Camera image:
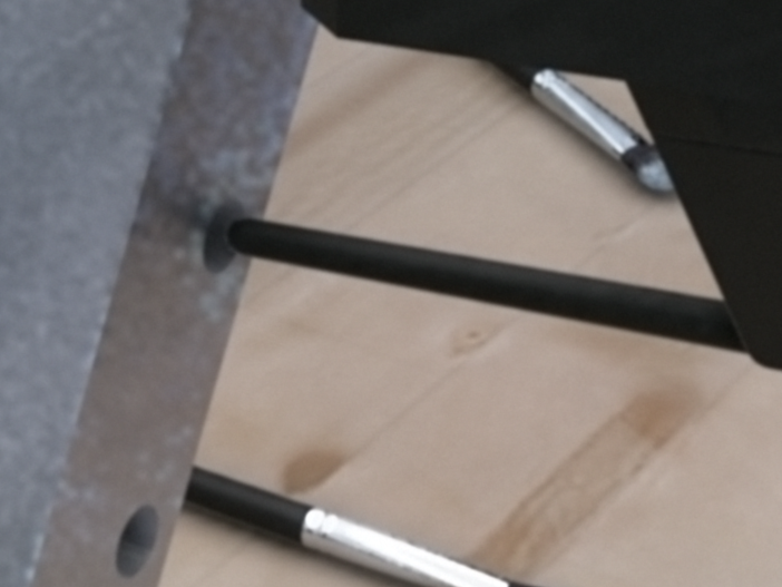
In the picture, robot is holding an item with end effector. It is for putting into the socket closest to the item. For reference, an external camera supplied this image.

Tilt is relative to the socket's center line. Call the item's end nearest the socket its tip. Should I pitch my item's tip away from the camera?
Yes.
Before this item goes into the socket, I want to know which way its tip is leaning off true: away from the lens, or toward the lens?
Toward the lens
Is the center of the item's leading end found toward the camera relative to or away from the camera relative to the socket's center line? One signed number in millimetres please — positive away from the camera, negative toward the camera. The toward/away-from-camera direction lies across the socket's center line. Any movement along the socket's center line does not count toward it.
0
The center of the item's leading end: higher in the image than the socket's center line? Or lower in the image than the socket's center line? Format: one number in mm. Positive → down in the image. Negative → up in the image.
-1
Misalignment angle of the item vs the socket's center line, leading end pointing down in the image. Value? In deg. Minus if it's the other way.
7
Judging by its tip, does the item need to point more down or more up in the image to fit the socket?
up
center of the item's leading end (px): [228, 233]
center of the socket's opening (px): [224, 236]
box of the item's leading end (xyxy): [221, 216, 234, 250]
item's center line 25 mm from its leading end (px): [415, 267]
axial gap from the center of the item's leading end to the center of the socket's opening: 1 mm
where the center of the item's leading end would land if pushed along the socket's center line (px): [224, 232]
